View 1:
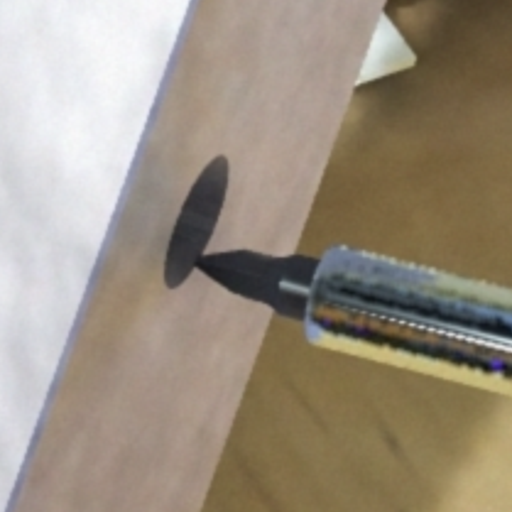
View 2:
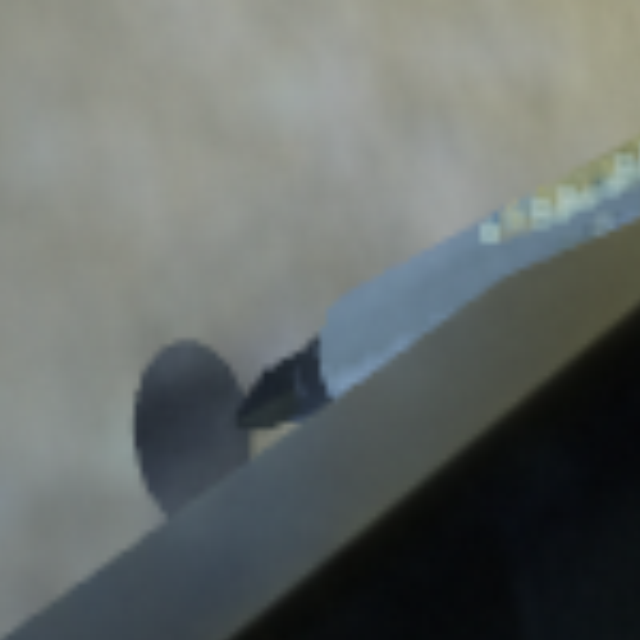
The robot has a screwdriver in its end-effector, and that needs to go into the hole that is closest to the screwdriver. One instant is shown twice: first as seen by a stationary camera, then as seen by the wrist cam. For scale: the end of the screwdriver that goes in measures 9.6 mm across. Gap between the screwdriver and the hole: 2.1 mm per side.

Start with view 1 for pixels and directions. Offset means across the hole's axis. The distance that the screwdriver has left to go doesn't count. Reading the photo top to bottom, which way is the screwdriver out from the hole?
Toward the bottom
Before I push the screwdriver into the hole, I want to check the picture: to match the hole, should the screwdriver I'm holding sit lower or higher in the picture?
higher
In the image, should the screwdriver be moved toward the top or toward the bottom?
Top
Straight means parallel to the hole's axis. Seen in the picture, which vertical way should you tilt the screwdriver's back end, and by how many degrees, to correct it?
Down, 8°
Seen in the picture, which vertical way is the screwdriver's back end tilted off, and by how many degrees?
Up, 8°
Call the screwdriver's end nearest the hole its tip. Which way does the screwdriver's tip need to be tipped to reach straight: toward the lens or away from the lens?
Toward the lens, by 3°.
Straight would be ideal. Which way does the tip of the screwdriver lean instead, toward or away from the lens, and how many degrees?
Away from the lens, 3°
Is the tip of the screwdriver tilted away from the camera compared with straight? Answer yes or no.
yes
